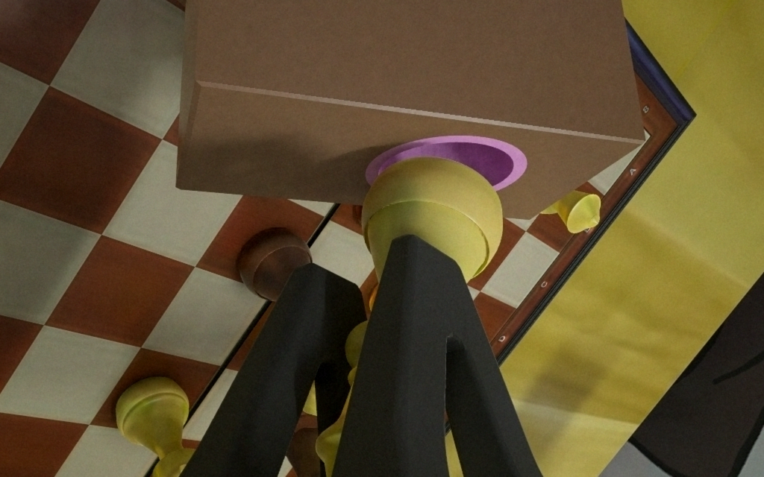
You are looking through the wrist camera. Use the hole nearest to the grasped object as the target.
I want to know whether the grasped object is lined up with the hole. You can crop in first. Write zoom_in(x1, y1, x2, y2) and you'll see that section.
zoom_in(290, 40, 590, 340)
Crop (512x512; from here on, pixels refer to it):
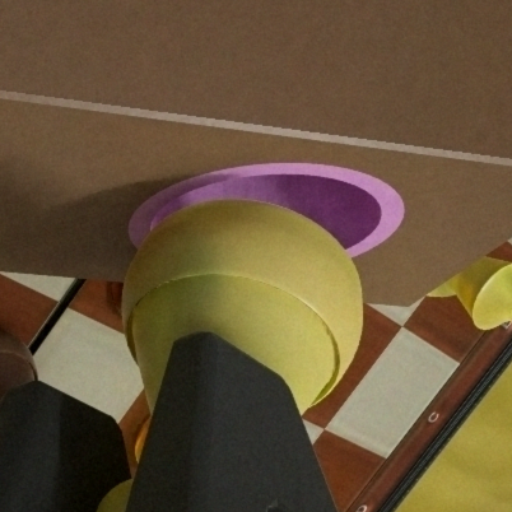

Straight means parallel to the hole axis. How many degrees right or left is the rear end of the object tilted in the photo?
12° left.

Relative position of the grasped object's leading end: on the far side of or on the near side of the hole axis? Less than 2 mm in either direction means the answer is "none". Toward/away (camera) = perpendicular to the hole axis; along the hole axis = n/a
Near side

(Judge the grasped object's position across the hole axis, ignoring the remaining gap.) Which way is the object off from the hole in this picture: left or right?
left

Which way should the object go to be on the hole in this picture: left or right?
right

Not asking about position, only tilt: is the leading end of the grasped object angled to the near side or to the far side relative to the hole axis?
Far side

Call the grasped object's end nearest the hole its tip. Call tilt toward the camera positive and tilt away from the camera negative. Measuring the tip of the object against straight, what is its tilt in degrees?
-24°

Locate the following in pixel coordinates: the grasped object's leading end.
[248, 279]

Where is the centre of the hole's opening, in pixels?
[265, 225]

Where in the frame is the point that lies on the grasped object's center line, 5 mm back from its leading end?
[240, 312]

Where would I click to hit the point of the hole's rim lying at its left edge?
[150, 234]

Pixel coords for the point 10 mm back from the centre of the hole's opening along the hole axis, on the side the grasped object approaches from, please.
[271, 306]

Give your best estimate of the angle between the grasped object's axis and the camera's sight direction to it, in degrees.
47 degrees

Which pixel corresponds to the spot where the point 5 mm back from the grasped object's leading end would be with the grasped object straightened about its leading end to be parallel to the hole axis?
[251, 322]

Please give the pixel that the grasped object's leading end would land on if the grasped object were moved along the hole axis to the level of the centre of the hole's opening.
[244, 210]

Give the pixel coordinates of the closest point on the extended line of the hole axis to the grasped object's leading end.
[270, 292]
